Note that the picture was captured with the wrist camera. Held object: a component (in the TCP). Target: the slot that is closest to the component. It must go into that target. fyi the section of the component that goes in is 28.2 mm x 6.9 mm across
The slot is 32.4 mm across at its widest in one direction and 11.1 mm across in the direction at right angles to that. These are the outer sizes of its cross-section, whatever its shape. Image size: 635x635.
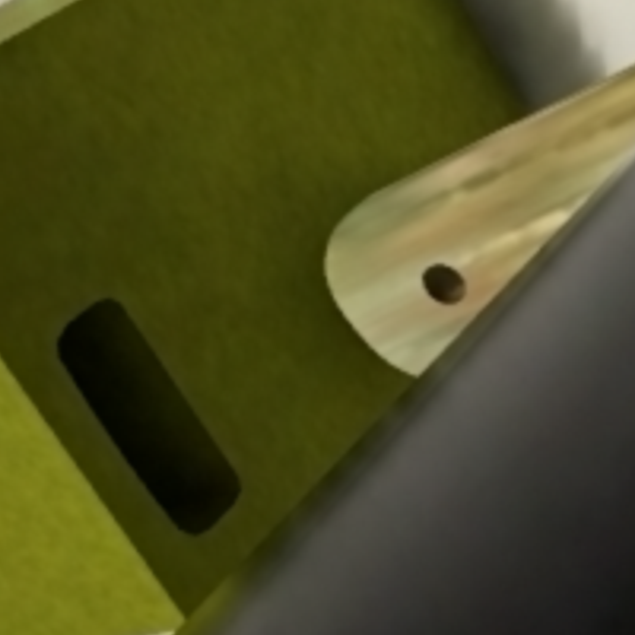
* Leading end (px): (362, 318)
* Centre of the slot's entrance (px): (150, 419)
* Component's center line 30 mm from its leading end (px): (525, 237)
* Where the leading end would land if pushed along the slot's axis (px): (276, 343)

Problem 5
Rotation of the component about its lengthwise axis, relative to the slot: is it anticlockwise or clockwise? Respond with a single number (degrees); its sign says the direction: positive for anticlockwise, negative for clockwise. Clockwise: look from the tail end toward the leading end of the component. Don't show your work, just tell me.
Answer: 0

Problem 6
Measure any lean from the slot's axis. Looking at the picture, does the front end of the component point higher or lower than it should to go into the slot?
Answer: lower

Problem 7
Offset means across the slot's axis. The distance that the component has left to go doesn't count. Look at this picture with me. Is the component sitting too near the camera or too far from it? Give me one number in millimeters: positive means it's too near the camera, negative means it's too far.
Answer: -21.0 mm

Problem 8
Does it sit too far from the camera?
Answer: Yes.

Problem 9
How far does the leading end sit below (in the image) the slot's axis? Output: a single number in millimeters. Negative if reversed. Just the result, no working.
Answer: -4.9

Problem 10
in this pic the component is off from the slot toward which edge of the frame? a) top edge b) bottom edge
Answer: a
